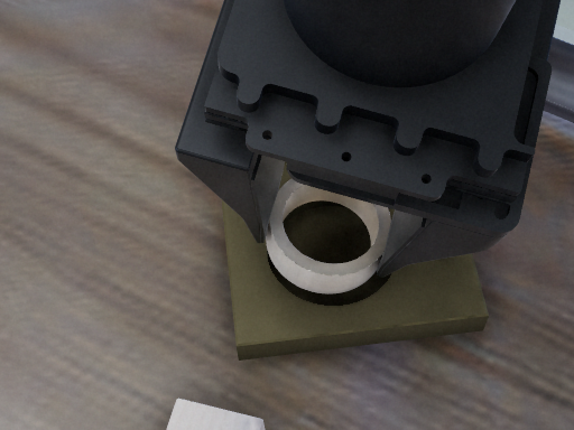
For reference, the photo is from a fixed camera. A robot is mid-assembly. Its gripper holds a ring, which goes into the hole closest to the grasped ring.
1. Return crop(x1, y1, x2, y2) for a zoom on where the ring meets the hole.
crop(220, 170, 460, 410)
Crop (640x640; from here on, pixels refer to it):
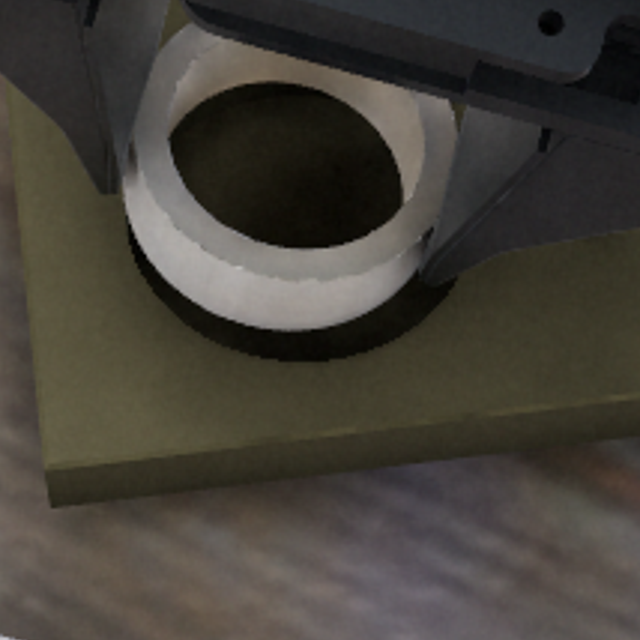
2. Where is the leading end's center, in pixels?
(280, 188)
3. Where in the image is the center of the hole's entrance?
(299, 205)
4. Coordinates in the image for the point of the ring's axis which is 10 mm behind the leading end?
(291, 152)
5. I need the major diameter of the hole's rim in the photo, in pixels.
349
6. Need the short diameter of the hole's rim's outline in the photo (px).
299
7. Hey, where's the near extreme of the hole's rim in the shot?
(293, 363)
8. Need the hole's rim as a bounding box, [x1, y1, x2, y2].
[125, 61, 473, 361]
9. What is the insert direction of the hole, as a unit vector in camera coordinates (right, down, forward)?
[0.02, 0.53, 0.85]
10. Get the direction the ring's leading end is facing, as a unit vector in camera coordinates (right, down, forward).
[-0.10, 0.49, 0.87]
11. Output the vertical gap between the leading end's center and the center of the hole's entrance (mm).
4.1
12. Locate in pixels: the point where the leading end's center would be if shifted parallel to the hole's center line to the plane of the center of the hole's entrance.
(279, 203)
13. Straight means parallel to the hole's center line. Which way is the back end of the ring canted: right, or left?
It's canted right.
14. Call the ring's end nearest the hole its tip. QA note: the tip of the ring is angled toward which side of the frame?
Left
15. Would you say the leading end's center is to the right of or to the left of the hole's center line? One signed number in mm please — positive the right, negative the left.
-2.6
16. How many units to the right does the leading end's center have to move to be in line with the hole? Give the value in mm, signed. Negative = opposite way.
2.6
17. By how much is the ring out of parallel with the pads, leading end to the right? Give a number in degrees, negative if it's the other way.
0
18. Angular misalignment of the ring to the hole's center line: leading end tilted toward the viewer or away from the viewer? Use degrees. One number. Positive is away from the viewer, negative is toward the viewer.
2
